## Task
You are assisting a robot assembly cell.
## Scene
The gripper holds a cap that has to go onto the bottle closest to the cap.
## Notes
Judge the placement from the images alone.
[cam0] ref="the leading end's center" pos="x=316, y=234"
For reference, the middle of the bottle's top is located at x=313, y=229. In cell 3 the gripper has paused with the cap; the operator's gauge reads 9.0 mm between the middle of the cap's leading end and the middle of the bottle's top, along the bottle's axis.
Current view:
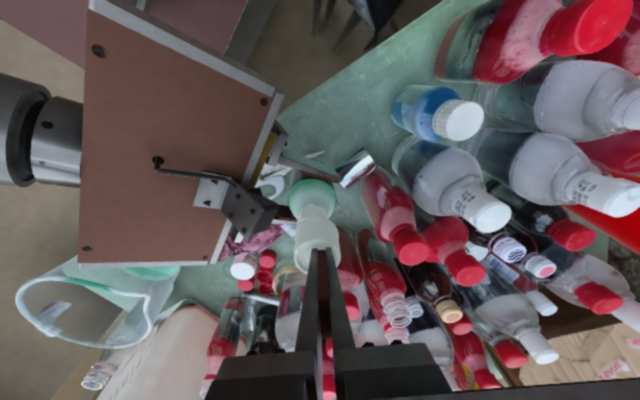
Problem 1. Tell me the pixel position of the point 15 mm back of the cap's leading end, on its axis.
x=317, y=247
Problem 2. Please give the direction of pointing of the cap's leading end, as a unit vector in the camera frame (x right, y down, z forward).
[-0.03, -0.43, 0.90]
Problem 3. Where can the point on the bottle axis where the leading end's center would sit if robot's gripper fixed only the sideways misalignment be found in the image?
x=313, y=236
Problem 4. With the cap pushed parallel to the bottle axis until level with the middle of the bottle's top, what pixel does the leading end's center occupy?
x=316, y=227
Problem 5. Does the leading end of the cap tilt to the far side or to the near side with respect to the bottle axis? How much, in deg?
far side, 3 degrees
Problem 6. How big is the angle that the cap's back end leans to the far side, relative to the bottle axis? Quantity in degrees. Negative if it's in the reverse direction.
-3
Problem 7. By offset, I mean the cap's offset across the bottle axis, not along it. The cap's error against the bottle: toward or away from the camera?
Toward
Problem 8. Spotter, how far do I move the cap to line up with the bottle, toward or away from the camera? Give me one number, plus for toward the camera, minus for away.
-1.5 mm
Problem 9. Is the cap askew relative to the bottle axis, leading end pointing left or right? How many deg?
right, 1 degree
